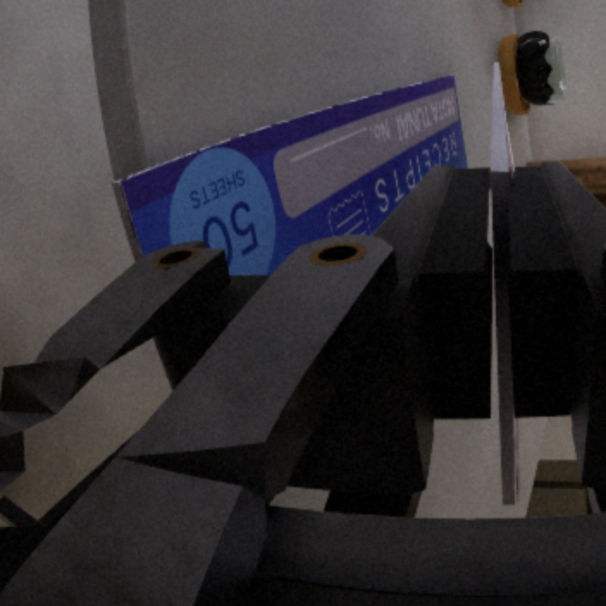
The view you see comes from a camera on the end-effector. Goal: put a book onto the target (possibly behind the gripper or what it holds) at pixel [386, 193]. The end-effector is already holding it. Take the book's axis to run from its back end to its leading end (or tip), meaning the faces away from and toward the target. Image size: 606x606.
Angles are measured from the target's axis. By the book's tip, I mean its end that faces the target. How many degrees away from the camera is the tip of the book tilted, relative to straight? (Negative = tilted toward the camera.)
-13°
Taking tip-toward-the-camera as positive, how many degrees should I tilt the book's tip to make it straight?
-13 degrees
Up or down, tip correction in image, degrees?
Down 3°
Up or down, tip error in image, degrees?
Up 3°
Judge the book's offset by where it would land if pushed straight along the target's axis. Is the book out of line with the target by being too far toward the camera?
No
